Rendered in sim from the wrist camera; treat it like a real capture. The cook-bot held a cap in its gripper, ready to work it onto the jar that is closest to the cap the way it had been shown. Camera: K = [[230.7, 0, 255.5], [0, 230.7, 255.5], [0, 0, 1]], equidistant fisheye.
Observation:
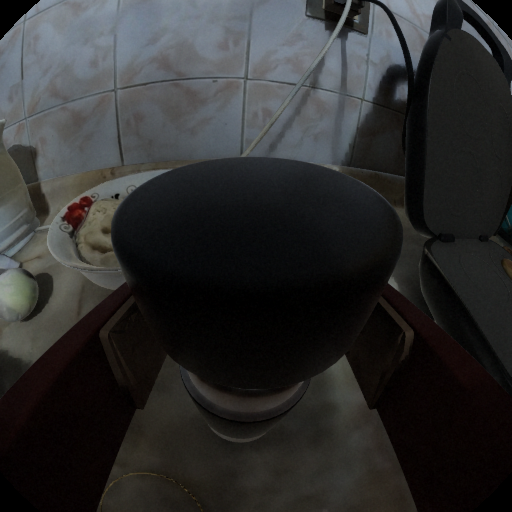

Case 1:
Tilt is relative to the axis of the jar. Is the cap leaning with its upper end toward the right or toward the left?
Its upper end is leaning toward the left.

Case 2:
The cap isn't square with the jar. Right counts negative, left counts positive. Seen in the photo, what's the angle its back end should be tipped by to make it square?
-3°

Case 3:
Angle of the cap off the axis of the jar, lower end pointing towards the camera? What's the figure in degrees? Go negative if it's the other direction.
1

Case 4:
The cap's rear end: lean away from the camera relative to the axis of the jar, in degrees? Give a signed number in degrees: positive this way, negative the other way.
1
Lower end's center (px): x=255, y=282
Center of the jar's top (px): x=250, y=322
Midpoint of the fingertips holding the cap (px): x=256, y=291
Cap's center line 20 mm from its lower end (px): x=257, y=200
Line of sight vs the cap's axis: 46°
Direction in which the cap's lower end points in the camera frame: [-0.02, 0.79, 0.61]

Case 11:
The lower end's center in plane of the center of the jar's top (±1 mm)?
No
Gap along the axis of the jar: 16 mm
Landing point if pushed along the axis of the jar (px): x=251, y=321
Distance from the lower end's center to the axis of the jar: 1 mm
